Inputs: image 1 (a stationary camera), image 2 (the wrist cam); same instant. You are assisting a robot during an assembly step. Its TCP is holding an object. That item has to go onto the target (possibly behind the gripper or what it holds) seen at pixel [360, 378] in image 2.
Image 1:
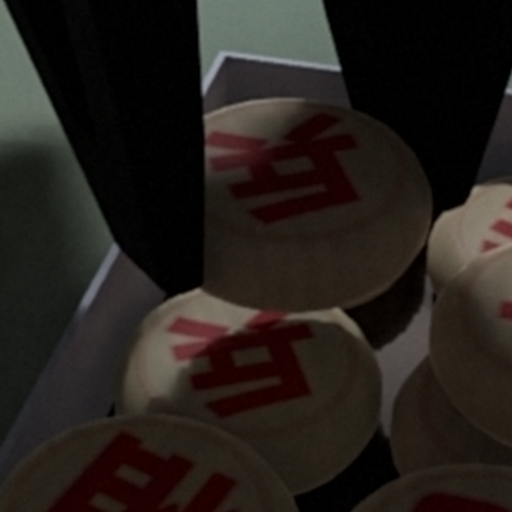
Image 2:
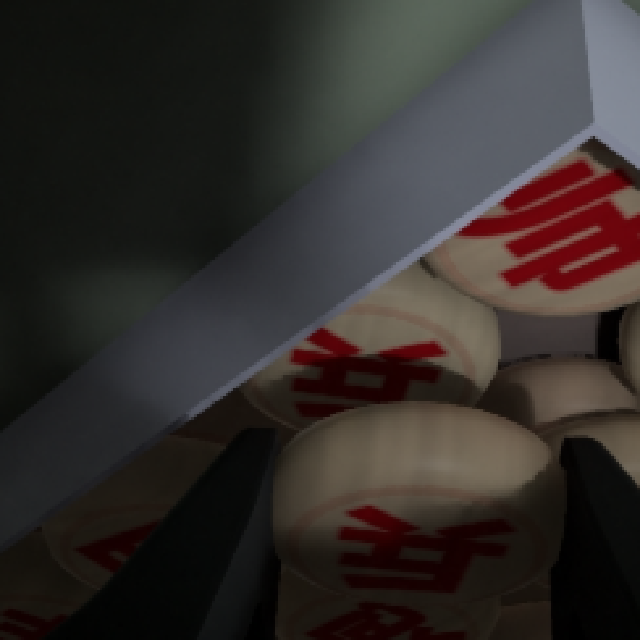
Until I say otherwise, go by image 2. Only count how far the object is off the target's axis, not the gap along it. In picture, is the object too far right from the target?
Yes
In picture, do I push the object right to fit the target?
No
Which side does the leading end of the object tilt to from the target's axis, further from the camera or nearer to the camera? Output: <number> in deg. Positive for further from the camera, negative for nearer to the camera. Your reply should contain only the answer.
-1.2
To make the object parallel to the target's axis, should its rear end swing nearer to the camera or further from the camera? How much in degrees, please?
1.2° nearer
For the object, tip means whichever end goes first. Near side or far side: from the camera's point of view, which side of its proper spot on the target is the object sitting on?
Near side
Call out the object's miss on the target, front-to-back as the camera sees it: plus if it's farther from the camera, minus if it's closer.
-2.6 mm
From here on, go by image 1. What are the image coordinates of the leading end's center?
(287, 233)
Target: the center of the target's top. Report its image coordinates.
(246, 356)
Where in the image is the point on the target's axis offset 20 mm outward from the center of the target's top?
(245, 191)
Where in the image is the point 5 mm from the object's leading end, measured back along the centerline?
(287, 192)
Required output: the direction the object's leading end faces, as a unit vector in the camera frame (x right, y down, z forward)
[0.04, 0.79, 0.61]
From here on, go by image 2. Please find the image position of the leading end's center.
(418, 469)
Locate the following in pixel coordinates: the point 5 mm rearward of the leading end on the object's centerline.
(417, 520)
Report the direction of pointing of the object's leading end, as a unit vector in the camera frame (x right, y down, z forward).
[0.02, -0.78, 0.63]
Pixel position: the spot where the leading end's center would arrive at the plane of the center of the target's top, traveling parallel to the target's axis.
(419, 364)
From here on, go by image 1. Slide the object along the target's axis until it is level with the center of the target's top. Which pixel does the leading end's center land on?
(285, 323)
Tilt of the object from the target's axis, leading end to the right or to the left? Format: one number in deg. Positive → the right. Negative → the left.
-0.2
